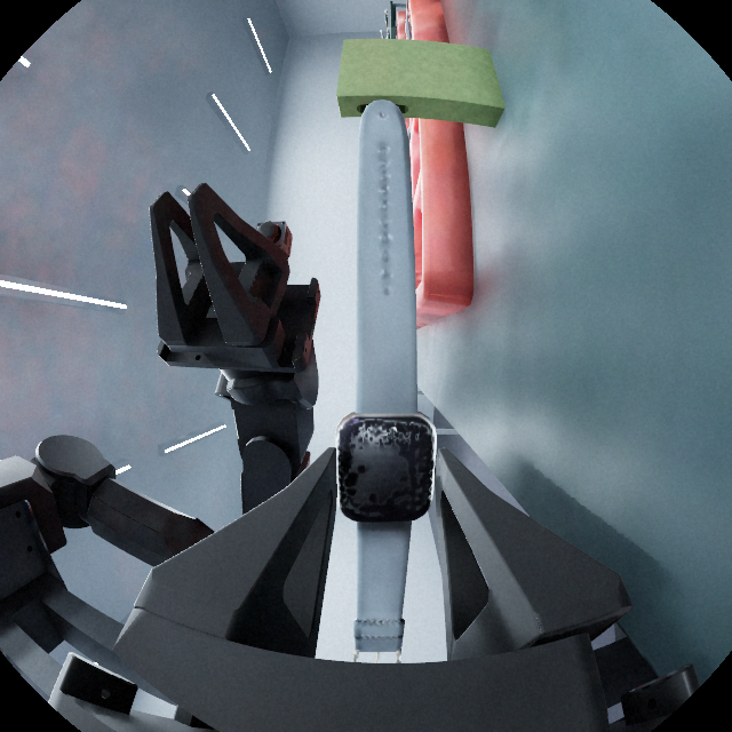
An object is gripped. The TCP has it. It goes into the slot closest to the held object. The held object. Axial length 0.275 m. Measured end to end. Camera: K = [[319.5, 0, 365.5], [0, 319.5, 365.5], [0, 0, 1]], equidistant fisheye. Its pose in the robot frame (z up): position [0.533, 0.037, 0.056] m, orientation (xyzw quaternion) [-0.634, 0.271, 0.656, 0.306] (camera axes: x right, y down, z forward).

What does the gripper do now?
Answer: Shift the object 11.2 mm away from the camera. Then push it straight in.
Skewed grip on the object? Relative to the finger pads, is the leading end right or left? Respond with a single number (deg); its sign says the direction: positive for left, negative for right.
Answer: 0
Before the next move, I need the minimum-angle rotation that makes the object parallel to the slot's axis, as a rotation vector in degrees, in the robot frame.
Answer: [-1, 1, -1]
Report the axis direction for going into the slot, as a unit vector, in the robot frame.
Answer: [0.77, 0.64, 0.00]
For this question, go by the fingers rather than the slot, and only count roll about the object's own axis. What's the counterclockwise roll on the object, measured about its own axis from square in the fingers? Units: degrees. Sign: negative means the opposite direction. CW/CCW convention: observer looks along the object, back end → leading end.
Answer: -3
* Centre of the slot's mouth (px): [382, 108]
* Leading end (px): [382, 101]
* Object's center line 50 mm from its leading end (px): [384, 190]
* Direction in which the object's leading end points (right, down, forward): [0.00, -1.00, -0.03]
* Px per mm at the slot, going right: 2.1
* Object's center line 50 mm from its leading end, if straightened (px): [380, 191]
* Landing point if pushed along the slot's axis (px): [382, 93]
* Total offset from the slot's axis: 11.2 mm
